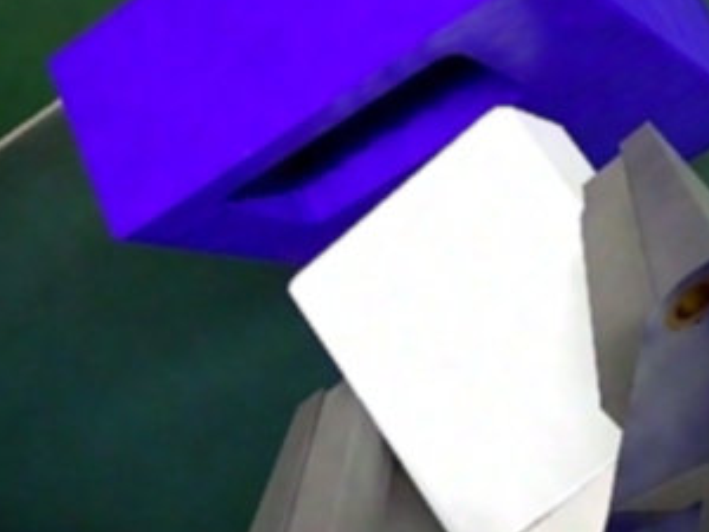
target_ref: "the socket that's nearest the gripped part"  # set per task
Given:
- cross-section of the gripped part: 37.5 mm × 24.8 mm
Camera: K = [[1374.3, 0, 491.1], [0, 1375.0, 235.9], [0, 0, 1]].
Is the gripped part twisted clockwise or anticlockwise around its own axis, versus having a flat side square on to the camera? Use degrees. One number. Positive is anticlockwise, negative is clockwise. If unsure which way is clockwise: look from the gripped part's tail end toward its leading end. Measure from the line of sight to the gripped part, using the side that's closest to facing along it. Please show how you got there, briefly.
Across its leading end, its midline runs from [323, 289] to [533, 112]
Square to the camera, that would run from [308, 285] to [542, 121]
So it's rolled about 17° anticlockwise
=> 17
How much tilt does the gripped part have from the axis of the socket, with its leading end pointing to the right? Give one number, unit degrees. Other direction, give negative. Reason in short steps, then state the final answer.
Leading end at [425, 203]
30 mm back along its center line: [557, 389]
If it were straight, that would be at [519, 410]
The difference has a component of 42.7 px to the right
At about 7.96 px/mm, that's 42.7 / 7.96 = 5.4 mm
Its tail end leans asin(5.4 / 30) = 10° that way, so its leading end points to the left
=> -10
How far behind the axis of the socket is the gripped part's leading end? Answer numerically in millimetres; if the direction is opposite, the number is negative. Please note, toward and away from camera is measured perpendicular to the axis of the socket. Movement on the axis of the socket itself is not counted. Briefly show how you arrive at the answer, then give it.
Leading end at [425, 203], socket at [378, 145]
Gap along the axis ≈ 9.2 mm
Pushed straight in, it lands at [398, 143]
Its miss has a component of 6.3 px away from the viewer
Scale that way ≈ 2.73 px/mm
Offset = 6.3 / 2.73 = 2.3 mm
=> 2.3
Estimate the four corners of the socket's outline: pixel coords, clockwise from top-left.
[211, 205], [452, 48], [535, 89], [316, 225]
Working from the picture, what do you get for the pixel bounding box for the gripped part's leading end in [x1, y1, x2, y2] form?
[277, 99, 563, 290]
